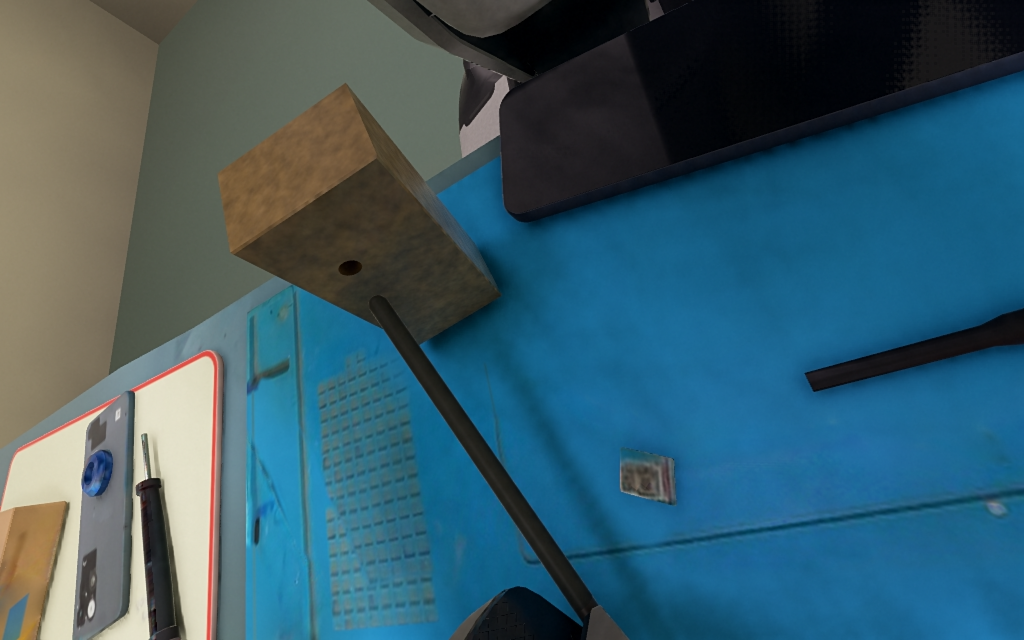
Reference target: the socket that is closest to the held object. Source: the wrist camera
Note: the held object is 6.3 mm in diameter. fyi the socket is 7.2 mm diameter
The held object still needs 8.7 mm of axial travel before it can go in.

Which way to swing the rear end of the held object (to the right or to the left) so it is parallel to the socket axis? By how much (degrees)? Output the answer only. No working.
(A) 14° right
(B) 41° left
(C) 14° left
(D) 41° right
C
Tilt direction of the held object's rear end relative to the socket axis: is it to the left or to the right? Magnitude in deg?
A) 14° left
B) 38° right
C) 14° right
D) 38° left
C
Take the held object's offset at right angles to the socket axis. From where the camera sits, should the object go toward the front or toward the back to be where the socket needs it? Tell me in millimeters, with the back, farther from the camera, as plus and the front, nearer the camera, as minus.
-6.4 mm
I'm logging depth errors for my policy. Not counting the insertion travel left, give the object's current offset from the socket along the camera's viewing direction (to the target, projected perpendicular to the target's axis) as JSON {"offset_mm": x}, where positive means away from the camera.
{"offset_mm": 6.4}
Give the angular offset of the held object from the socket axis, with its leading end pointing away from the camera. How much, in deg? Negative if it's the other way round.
-9
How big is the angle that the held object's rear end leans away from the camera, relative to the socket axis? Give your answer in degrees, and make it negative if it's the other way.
9
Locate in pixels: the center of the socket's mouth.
(350, 268)
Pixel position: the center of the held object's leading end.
(373, 297)
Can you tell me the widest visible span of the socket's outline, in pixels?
24
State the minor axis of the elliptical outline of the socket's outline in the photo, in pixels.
15
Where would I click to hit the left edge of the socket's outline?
(338, 271)
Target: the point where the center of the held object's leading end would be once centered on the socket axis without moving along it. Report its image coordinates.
(357, 289)
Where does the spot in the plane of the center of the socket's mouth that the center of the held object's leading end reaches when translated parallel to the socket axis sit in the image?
(366, 276)
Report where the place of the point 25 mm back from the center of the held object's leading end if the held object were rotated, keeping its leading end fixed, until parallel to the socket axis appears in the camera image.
(396, 362)
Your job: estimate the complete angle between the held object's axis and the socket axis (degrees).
16
